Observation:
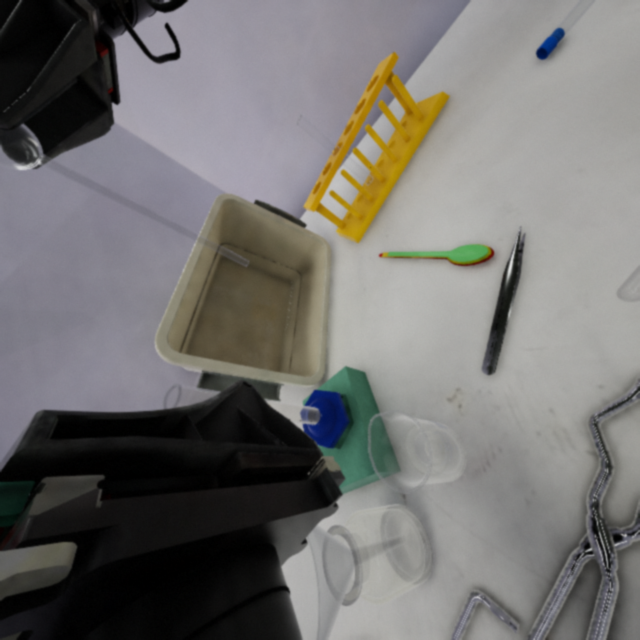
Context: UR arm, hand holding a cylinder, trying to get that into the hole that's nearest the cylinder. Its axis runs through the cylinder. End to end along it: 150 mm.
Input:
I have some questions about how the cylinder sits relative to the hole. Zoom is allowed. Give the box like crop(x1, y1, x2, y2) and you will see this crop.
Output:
crop(130, 270, 470, 610)
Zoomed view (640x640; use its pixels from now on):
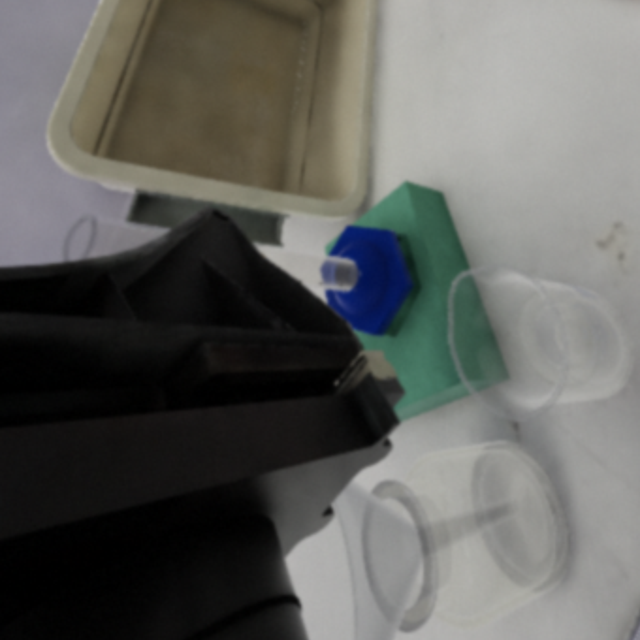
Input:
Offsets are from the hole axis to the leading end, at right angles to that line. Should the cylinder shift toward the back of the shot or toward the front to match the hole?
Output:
Toward the back
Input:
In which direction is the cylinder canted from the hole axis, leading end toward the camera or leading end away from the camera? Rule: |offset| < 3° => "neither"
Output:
away
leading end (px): [366, 277]
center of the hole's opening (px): [383, 280]
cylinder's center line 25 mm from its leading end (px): [338, 273]
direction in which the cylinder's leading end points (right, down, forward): [0.58, 0.38, 0.72]
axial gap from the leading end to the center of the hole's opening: 18.2 mm
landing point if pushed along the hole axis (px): [390, 280]
